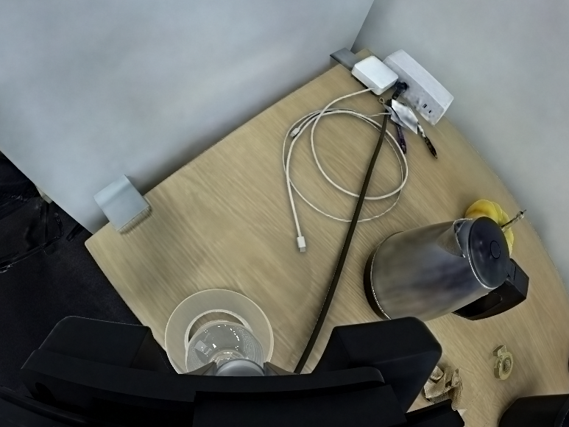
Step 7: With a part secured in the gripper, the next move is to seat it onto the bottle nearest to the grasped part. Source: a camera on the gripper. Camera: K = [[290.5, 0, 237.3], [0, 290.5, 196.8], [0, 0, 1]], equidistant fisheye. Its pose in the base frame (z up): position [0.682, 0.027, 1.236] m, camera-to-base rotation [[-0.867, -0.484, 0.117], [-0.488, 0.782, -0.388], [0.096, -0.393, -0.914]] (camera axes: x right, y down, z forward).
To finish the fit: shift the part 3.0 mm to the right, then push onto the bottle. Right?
Not yet. That move goes the wrong way. Tilt the part's back end 6 degrees to the right and 5 degrees toward the top of the picture, pivoting on its leading end. Shift the part 3.0 mm to the left. Then guide it straight on.
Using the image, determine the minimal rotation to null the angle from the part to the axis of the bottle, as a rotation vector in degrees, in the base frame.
[8, -3, 0]
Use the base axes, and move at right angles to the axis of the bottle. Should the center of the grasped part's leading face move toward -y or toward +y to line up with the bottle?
+y
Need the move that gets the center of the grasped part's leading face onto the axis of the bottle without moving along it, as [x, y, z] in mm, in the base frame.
[2.8, 1.3, 0.0]
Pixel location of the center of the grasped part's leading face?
(239, 382)
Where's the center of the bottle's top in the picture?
(229, 370)
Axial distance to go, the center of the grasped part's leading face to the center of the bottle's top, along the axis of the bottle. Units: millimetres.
Hard to tell when looking along the axis: probably 30 to 51 mm. A look from the side would settle it.
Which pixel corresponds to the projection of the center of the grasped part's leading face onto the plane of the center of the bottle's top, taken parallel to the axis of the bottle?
(234, 371)
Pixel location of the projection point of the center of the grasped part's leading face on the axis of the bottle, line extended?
(234, 382)
